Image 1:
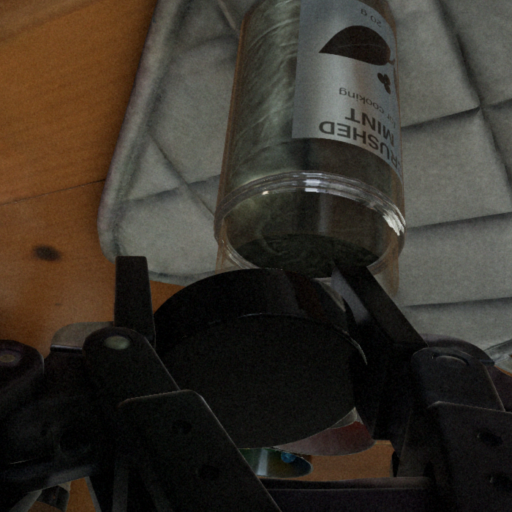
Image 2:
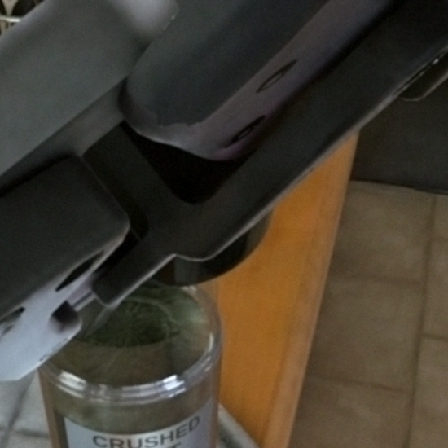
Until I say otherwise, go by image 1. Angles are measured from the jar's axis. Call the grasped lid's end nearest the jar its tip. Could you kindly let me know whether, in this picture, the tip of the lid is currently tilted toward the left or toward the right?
The tip is tilted toward the left.
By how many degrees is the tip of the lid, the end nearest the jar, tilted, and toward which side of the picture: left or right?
12° to the left
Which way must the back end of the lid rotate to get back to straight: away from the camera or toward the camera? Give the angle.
Away from the camera, 13°
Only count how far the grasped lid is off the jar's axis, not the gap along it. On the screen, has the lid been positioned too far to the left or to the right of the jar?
It has been positioned too far to the left.
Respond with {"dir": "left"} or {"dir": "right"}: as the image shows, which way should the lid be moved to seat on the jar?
{"dir": "right"}
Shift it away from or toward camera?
Away
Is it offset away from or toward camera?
Toward
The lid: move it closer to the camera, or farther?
Farther
